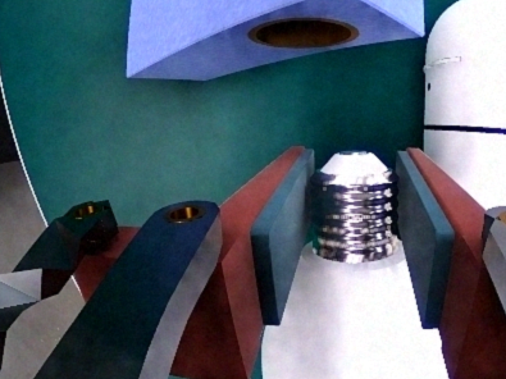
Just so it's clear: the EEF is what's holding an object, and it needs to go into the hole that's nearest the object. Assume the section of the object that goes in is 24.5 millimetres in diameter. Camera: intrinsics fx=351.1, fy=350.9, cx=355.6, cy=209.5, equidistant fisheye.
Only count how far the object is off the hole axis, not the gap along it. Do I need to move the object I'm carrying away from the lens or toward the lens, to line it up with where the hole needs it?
I need to move it toward the lens.
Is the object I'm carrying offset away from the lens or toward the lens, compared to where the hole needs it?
It's offset away from the lens.
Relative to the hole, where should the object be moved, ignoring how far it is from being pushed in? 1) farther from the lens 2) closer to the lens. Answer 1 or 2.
2
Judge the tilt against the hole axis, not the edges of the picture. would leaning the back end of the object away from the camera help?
no
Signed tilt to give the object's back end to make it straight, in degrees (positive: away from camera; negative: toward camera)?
-2°
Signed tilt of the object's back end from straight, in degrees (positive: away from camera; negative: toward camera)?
+2°
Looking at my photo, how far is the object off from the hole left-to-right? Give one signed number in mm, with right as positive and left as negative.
+13.3 mm
